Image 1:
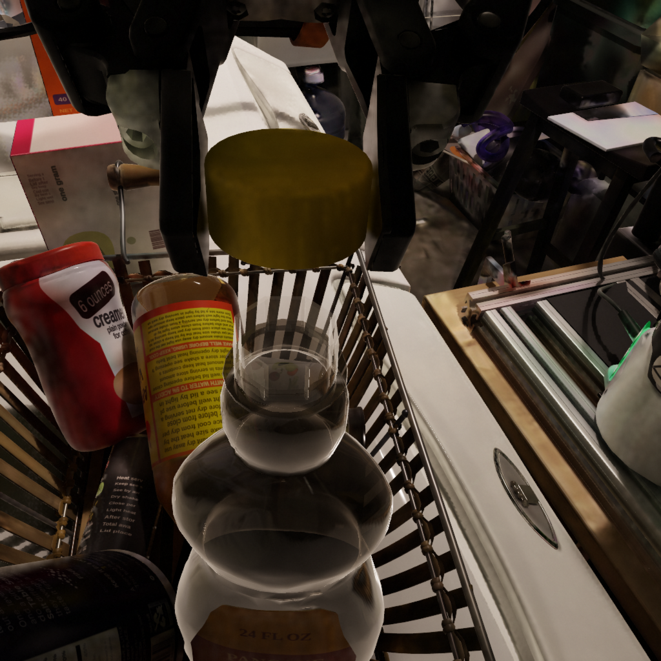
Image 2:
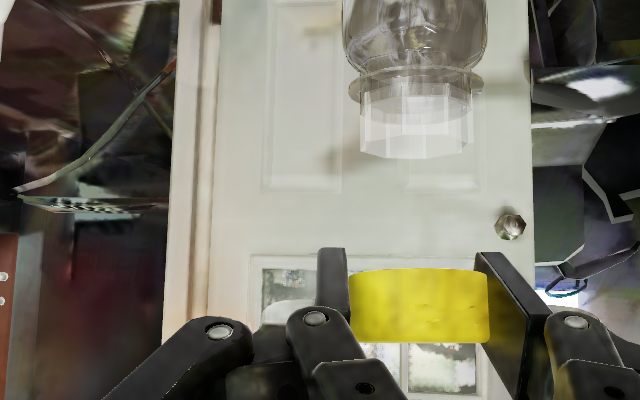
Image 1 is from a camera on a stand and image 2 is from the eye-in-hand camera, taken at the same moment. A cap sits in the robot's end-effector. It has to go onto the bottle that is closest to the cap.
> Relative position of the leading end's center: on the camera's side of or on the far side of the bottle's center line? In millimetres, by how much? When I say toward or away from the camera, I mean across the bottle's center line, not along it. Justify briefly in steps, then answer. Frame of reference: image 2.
Image 2: leading end at (416, 276), bottle at (415, 147)
Image 1: leading end at (288, 227), bottle at (286, 329)
Let g be the gap along the axis, d the offset away from image 2's camera, and s the offset to the right in image 2
s ≈ 0.1 mm
In image 2 it looks 32.2 mm out along the axis: 0.97 g + 0.23 d = 32.2
In image 1 it looks 22.4 mm out along the axis: 0.72 g - 0.68 d + 0.14 s = 22.4
Solving: g = 32.8 mm, d = 1.8 mm
So: Far side, 1.8 mm
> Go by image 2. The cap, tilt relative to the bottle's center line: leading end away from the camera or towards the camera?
Away
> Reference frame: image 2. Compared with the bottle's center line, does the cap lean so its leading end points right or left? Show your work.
Leading end at (416, 276)
10 mm back along its center line: (417, 316)
If it were straight, that would be at (416, 316)
The difference has a component of 1.1 px right
At about 4.08 px/mm, that's 1.1 / 4.08 = 0.3 mm
Its tail end leans asin(0.3 / 10) = 2° that way, so its leading end points left
So: Left
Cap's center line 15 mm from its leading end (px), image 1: (289, 162)
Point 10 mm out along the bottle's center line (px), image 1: (286, 300)
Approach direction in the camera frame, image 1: [-0.06, 0.72, 0.70]
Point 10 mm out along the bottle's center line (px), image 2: (415, 186)
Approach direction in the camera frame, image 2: [0.02, -0.99, 0.15]
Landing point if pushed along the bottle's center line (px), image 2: (415, 149)
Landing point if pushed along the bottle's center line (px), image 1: (287, 333)
